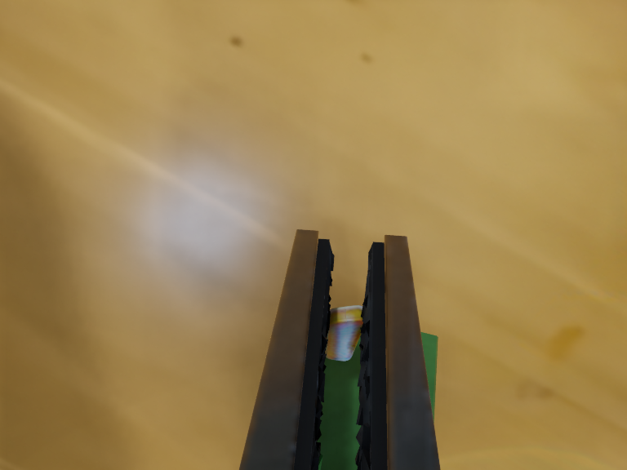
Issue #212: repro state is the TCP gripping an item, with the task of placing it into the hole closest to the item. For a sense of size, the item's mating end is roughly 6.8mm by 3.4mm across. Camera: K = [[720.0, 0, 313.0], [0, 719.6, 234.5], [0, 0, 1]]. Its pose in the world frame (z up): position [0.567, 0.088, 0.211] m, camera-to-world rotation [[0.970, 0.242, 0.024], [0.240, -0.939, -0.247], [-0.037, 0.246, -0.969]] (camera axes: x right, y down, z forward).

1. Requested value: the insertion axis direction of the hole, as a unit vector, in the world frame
[0.00, -0.85, -0.53]
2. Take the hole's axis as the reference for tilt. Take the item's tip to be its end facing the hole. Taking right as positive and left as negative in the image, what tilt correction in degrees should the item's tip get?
-4°
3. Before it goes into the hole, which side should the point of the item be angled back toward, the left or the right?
It should be angled back toward the left.
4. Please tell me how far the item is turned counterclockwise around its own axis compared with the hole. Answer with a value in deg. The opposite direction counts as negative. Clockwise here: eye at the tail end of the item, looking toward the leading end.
11
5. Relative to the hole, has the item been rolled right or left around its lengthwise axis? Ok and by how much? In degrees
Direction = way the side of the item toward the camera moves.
11 deg right
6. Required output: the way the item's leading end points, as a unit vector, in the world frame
[0.07, -0.85, -0.53]
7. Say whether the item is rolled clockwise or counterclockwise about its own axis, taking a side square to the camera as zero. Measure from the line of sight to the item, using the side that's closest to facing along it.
counterclockwise
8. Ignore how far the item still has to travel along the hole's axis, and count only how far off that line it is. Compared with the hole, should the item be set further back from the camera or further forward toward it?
Further forward
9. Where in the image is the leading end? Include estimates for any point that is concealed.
(337, 356)
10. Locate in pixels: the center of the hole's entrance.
(303, 460)
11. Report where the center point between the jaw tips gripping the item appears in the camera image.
(347, 285)
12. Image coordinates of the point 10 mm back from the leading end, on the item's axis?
(344, 327)
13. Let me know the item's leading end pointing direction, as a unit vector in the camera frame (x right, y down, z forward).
[-0.12, 0.68, 0.72]
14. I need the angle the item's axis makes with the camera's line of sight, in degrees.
35
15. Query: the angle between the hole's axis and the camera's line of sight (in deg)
27
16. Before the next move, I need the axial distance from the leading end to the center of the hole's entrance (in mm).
30.2
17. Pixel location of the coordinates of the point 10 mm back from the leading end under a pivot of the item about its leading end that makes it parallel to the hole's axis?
(348, 328)
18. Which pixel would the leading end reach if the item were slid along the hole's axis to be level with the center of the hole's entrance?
(310, 427)
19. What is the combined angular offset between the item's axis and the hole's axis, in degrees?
4
